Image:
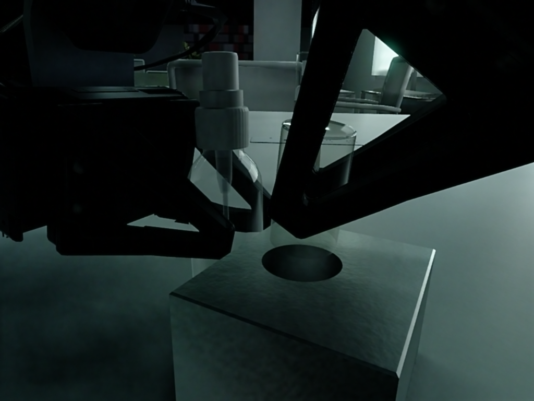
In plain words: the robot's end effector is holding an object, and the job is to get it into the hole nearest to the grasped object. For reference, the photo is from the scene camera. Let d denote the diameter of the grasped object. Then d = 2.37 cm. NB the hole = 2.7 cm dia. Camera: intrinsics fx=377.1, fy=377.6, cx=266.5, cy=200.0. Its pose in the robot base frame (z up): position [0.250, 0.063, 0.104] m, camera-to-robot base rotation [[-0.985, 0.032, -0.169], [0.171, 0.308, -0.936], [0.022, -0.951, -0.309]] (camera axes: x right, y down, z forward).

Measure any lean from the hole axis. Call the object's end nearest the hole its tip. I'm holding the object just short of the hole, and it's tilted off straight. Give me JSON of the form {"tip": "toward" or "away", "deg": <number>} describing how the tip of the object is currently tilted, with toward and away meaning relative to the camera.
{"tip": "away", "deg": 6.7}
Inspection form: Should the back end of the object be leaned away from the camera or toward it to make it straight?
The back end should be leaned 6.7° away from the camera.
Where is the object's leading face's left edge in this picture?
(269, 235)
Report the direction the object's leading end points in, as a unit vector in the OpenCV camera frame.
[-0.08, 0.90, 0.42]
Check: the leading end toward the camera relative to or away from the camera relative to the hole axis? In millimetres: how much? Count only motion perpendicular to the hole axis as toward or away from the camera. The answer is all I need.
8 mm away
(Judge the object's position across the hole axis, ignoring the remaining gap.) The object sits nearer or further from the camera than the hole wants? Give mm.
Further, 8 mm.
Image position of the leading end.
(302, 239)
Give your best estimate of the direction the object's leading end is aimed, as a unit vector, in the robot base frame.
[0.04, -0.13, -0.99]
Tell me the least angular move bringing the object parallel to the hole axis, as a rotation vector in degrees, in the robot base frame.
[8, 2, 0]
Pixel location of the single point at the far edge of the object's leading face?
(304, 223)
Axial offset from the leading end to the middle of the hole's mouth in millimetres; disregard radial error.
4 mm
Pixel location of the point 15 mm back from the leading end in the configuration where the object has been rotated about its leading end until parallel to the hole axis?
(305, 199)
